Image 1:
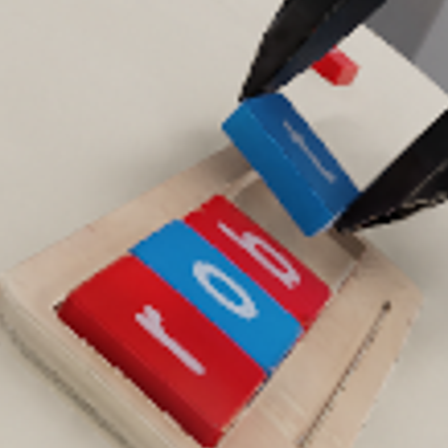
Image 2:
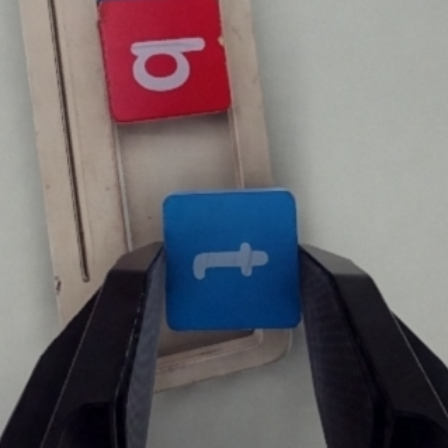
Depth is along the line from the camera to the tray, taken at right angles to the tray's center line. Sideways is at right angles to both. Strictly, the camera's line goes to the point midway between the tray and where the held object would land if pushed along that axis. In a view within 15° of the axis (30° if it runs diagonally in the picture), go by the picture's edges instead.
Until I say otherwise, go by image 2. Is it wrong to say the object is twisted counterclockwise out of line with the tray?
Yes
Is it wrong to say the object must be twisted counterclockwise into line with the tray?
No
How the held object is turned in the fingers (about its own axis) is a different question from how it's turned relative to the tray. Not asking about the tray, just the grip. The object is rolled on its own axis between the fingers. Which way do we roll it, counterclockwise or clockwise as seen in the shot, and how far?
Clockwise, 4°
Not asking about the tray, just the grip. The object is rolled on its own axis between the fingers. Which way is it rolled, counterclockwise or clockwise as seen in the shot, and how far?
Counterclockwise, 4°
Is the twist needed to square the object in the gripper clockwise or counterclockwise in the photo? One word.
clockwise
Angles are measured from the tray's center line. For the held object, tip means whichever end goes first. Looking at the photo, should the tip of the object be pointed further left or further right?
It should be pointed further left.
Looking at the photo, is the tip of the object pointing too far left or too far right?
It's pointing too far right.
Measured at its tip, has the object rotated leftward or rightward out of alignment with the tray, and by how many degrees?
Rightward, 14°
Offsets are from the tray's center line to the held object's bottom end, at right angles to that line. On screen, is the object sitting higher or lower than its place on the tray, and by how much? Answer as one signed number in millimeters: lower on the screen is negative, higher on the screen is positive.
-3 mm
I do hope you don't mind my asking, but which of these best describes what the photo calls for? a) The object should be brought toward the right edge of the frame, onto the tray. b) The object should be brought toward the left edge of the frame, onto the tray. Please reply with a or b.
b
